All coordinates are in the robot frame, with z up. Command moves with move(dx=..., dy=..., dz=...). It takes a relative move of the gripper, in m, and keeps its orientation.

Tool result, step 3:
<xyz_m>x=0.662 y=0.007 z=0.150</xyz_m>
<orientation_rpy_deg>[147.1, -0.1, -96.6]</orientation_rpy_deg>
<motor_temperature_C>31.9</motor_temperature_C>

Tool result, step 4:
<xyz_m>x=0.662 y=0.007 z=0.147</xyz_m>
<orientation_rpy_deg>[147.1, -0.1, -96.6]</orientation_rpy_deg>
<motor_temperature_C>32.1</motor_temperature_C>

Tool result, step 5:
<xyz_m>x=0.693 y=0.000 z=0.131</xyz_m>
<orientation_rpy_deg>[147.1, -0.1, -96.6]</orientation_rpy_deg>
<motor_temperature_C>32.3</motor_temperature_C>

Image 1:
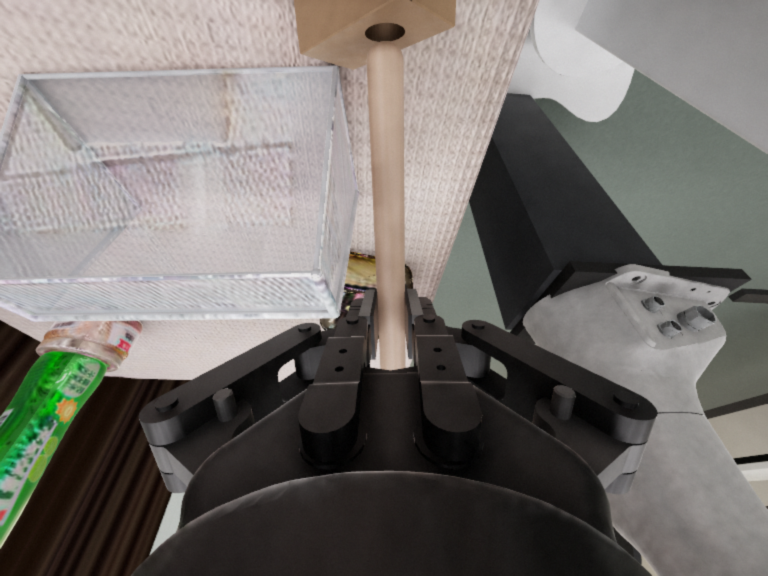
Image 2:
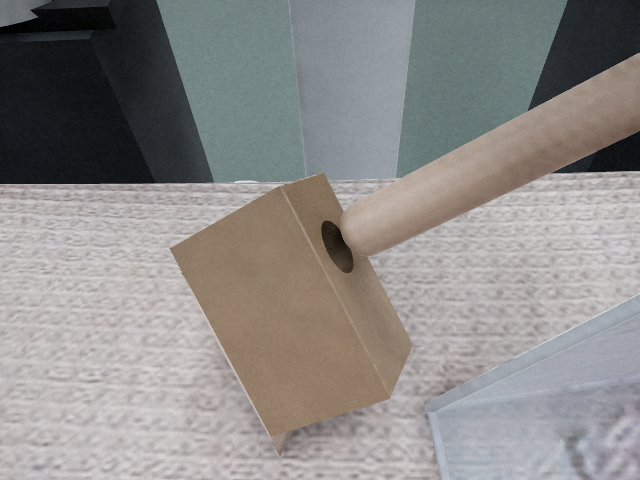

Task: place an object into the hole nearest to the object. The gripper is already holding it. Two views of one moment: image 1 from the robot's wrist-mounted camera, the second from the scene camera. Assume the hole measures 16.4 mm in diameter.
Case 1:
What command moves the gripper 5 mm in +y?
move(dx=0.000, dy=0.005, dz=0.000)
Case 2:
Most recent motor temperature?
32.3 C
